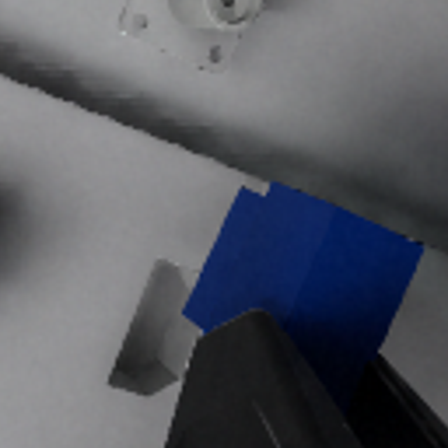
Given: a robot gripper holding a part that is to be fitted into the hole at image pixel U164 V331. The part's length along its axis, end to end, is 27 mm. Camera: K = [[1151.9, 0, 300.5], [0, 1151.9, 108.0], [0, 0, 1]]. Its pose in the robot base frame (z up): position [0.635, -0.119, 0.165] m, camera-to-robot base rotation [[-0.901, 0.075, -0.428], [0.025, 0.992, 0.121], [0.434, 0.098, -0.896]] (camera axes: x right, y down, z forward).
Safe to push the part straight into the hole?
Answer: Not yet. Move the part 2 mm left and 15 mm down in the image. Then push it straight in.

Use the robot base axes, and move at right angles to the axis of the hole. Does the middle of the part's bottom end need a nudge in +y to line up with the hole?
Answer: yes

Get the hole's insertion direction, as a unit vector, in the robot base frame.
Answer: [0.00, 0.00, -1.00]

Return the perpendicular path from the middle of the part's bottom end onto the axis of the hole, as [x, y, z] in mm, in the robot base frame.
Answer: [2.7, 14.5, 0.0]
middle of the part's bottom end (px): (239,261)
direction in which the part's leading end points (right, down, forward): [-0.43, -0.11, 0.90]
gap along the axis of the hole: 22 mm
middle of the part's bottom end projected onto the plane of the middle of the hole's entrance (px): (178,227)
